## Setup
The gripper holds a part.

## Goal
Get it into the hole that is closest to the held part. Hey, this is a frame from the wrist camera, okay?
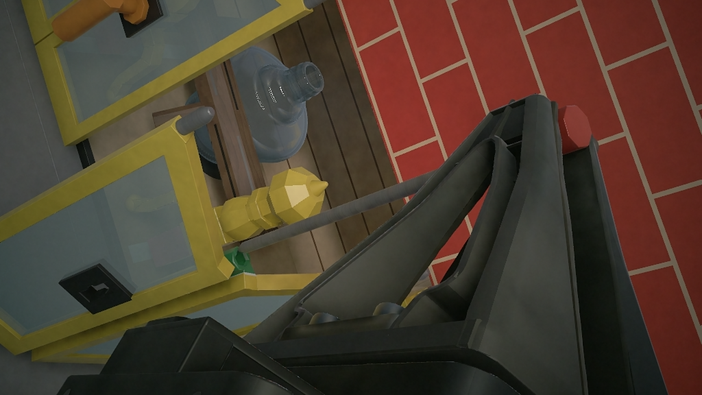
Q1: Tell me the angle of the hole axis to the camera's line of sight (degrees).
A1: 48 deg

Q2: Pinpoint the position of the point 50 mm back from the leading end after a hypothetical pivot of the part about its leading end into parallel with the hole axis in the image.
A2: (352, 207)

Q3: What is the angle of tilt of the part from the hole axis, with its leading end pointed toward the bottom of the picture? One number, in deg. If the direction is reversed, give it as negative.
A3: 0

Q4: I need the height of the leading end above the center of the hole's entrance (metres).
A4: 0.0019 m

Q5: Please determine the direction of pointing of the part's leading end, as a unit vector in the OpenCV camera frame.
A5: [-0.62, 0.24, 0.75]

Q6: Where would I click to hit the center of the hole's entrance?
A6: (241, 258)

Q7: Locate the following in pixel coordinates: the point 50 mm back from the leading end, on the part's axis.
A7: (323, 219)

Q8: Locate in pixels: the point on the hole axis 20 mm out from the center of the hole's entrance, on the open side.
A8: (283, 243)

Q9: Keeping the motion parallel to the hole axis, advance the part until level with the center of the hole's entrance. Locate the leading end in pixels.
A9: (235, 251)

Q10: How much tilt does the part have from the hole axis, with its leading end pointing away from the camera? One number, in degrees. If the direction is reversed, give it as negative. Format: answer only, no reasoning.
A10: 16

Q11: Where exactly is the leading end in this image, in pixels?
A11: (239, 249)

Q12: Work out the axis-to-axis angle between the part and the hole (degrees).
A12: 16 deg
